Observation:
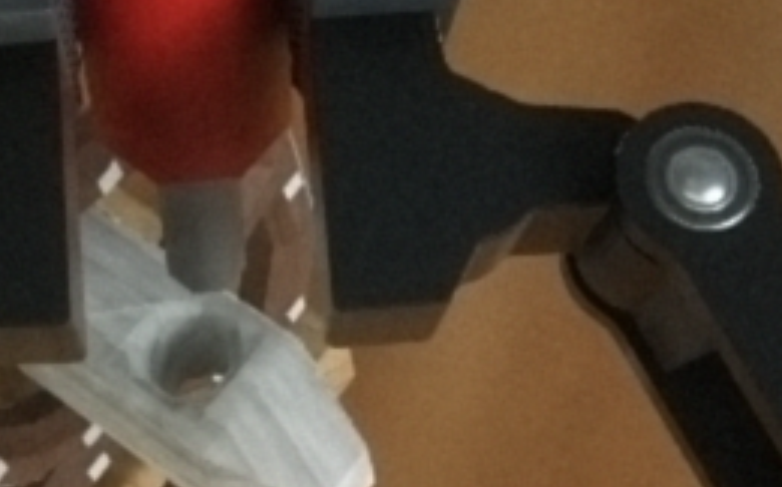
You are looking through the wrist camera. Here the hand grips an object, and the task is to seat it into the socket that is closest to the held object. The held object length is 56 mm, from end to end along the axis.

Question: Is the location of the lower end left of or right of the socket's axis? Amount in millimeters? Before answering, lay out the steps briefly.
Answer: Lower end at (207, 279), socket at (184, 350)
Gap along the axis ≈ 10.4 mm
Pushed straight in, it lands at (227, 342)
Its miss has a component of 42.7 px right
Scale that way ≈ 12.03 px/mm
Offset = 42.7 / 12.03 = 3.5 mm
=> right, 3.5 mm
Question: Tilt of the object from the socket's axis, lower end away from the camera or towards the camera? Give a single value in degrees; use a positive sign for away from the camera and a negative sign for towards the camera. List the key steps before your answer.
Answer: If it were straight, the object would be seen about 31° from end-on
It's seen about 26° from end-on
Its tail end leans 31 - 26 = 5° towards the camera, so its lower end points away from the camera
=> 5
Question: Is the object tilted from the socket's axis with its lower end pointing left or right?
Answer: left
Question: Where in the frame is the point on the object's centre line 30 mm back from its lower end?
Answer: (188, 77)
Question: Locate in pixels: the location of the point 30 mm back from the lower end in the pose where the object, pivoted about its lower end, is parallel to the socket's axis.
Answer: (136, 52)
